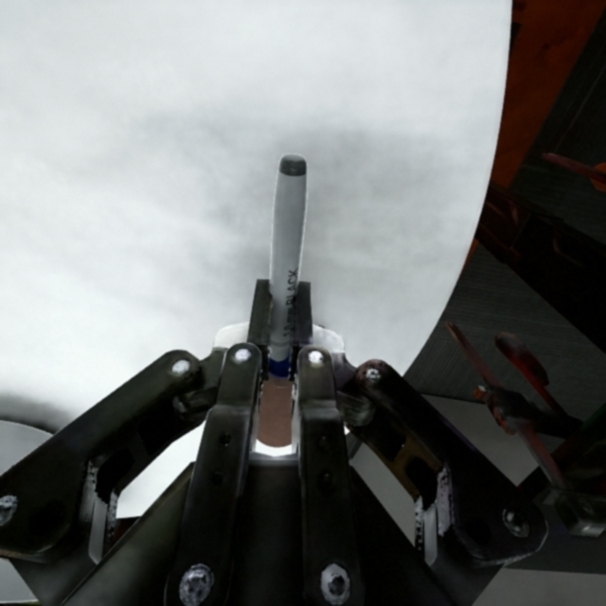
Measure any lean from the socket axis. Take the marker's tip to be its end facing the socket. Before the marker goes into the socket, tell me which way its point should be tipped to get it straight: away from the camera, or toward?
Toward

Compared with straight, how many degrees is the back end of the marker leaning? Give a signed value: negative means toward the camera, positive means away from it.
-11°

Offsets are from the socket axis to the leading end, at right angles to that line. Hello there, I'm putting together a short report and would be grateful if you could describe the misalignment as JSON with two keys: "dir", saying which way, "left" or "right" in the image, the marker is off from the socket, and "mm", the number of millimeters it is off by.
{"dir": "left", "mm": 3}

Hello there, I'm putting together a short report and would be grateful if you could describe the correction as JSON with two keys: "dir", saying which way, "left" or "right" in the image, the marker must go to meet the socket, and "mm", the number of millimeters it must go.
{"dir": "right", "mm": 3}
